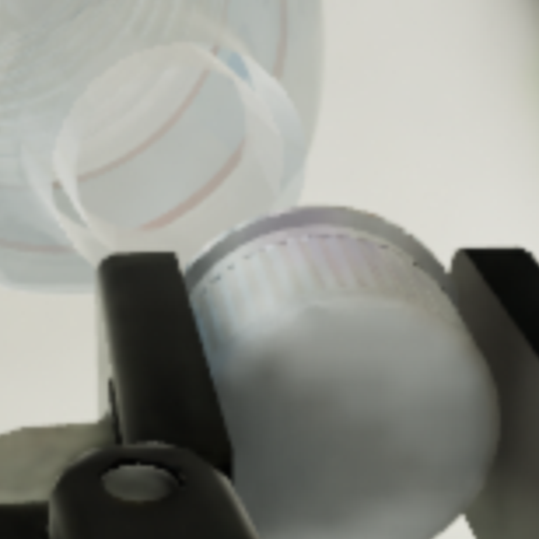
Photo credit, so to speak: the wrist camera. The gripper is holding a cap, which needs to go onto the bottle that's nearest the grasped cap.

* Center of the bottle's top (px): [180, 169]
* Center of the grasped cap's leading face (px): [307, 347]
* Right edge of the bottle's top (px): [285, 165]
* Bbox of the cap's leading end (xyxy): [150, 202, 463, 484]
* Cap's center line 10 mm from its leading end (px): [329, 401]
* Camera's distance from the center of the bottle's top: 20.0 cm
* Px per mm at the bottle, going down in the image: 9.3
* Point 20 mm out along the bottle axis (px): [233, 231]
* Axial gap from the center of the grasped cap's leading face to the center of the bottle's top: 33.5 mm
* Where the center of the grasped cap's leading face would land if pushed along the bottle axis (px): [207, 227]

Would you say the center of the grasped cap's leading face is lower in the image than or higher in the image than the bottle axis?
Lower

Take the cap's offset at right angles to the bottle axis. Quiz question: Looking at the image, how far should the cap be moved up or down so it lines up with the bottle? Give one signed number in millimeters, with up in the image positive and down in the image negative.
+6.4 mm

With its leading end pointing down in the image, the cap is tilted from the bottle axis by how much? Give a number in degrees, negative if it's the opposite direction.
-4

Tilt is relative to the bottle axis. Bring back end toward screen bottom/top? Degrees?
Toward screen top, 4°

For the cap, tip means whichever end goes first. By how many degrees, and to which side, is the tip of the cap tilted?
7° to the right

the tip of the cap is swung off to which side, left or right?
right
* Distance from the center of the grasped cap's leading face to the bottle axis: 7.1 mm
